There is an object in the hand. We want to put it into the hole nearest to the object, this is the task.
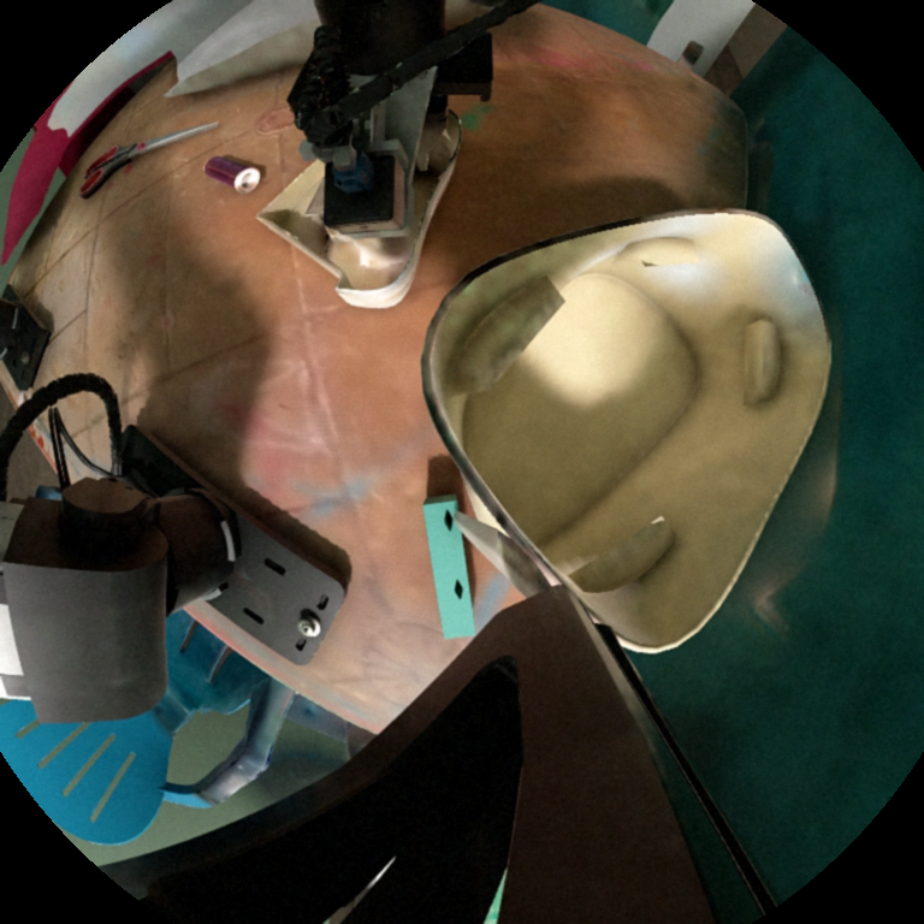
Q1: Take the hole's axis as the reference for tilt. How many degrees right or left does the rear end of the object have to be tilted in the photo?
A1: 5° left.
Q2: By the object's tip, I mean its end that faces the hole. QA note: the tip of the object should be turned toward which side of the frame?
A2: Right
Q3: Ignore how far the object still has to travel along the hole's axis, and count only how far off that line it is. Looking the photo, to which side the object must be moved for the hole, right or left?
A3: Left
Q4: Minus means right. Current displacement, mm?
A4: -3 mm
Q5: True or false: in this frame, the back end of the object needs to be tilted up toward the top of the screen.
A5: False
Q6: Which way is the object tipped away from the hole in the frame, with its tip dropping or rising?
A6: dropping
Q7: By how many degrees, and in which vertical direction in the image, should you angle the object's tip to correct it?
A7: 4° up
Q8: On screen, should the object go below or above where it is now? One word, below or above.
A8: below
